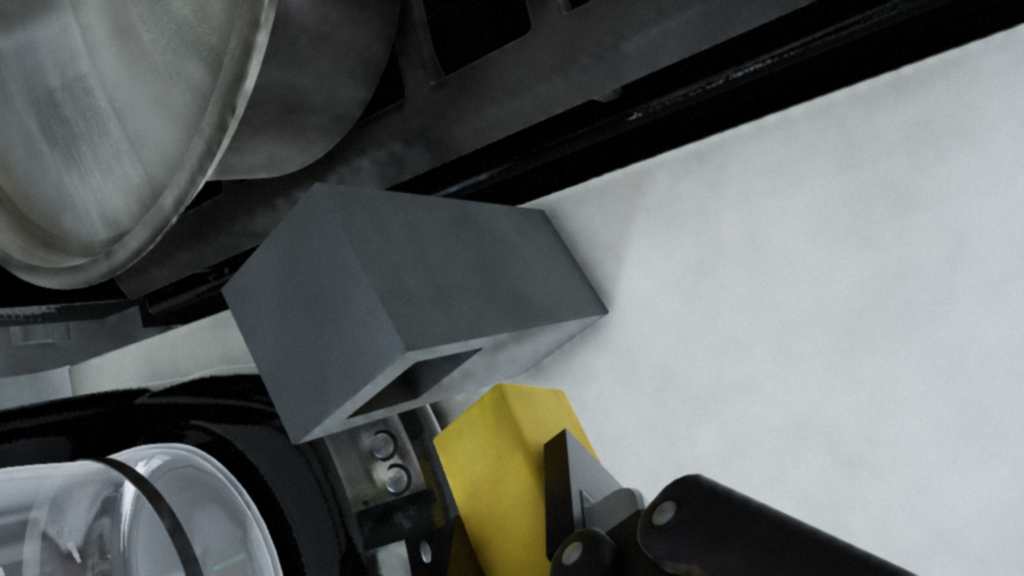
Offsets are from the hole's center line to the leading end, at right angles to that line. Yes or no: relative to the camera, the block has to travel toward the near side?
Yes

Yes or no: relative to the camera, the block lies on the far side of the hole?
Yes

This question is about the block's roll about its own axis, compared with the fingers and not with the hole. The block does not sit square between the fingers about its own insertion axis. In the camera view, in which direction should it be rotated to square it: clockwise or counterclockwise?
Clockwise

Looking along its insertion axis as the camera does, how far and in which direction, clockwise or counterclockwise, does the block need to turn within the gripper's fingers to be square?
It needs to turn 11.7° clockwise in the fingers.

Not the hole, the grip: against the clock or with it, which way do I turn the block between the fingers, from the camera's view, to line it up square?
with

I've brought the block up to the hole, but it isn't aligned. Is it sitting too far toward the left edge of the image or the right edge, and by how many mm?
The right edge, 14 mm

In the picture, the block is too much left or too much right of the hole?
Too much right

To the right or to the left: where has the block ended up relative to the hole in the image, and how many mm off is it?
To the right, 14 mm

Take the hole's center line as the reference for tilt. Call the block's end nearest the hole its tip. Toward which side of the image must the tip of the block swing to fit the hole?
Left

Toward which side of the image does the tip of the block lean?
Right

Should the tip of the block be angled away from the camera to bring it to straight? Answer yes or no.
no
